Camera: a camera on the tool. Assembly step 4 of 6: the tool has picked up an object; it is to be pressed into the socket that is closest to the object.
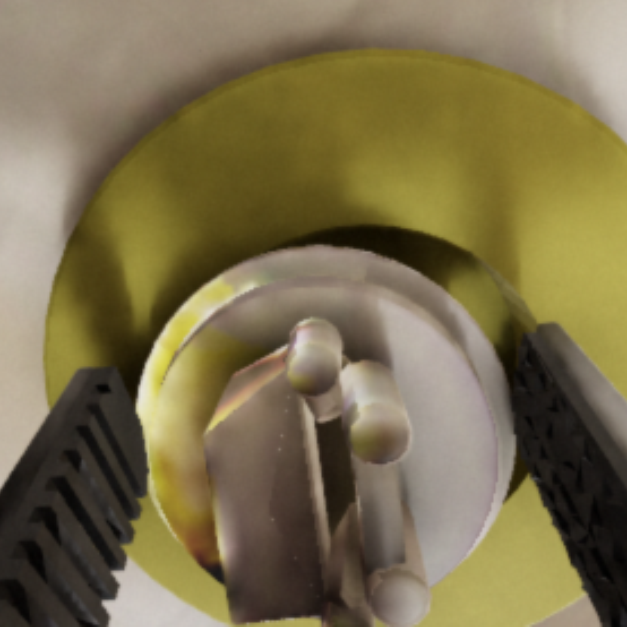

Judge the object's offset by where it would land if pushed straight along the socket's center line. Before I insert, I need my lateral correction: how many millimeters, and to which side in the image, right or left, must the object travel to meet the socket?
8.4 mm, right
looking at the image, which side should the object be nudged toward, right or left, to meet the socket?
right
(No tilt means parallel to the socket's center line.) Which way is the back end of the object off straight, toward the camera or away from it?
Toward the camera, by 8°.
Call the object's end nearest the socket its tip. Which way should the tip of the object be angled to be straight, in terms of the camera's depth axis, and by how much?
Toward the camera, 8°
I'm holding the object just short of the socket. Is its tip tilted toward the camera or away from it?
Away from the camera.
